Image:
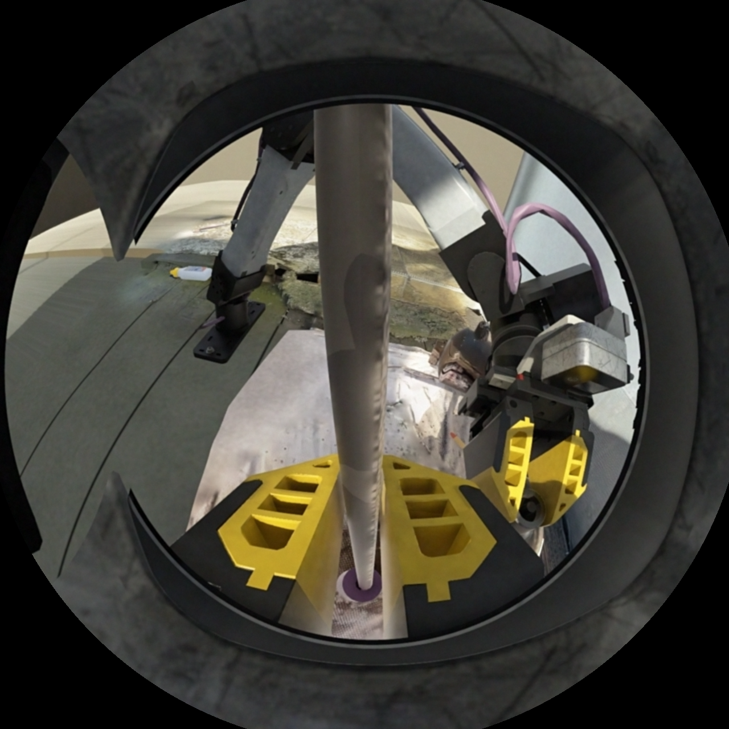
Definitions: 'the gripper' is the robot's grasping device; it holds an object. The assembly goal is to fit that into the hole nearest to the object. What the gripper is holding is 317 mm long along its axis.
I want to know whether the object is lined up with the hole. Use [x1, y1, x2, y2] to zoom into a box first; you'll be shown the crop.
[320, 520, 420, 620]
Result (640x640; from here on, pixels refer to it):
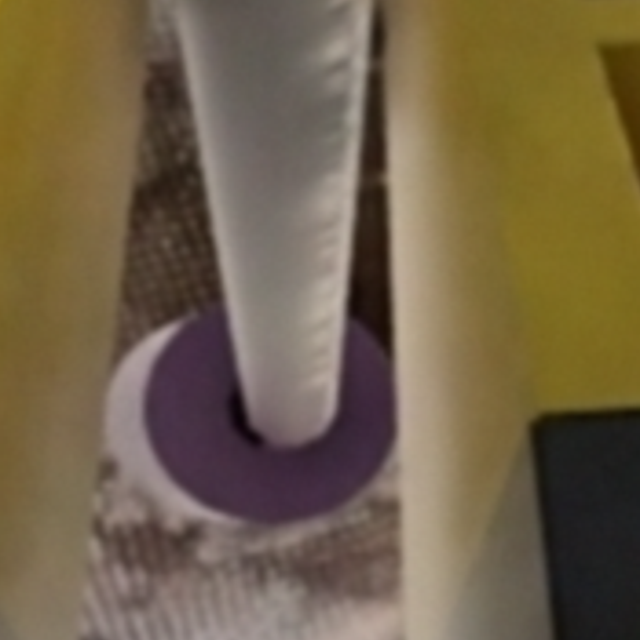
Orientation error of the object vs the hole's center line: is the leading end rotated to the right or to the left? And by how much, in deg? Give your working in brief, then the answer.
Leading end at (289, 409)
50 mm back along its center line: (290, 343)
If it were straight, that would be at (387, 391)
The difference has a component of 93.0 px to the left
At about 8.79 px/mm, that's 93.0 / 8.79 = 10.6 mm
Its back end leans asin(10.6 / 50) = 12° that way, so its leading end points to the right
So: 12 deg right
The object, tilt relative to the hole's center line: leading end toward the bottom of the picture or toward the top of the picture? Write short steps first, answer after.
Leading end at (289, 409)
50 mm back along its center line: (290, 343)
If it were straight, that would be at (387, 391)
The difference has a component of 48.6 px toward the top of the picture
At about 8.04 px/mm, that's 48.6 / 8.04 = 6.0 mm
Its back end leans asin(6.0 / 50) = 7° that way, so its leading end points toward the bottom of the picture
So: down
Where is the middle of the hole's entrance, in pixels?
(274, 408)
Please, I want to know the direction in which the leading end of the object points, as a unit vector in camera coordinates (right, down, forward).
[0.00, 0.84, 0.54]
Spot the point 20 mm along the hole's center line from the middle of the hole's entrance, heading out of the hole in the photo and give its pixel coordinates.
(307, 402)
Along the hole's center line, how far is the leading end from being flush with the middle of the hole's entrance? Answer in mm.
Hard to tell from nearly end-on: about 0 to 8 mm. A side view would settle it.
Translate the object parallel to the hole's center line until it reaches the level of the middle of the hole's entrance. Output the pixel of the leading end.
(287, 409)
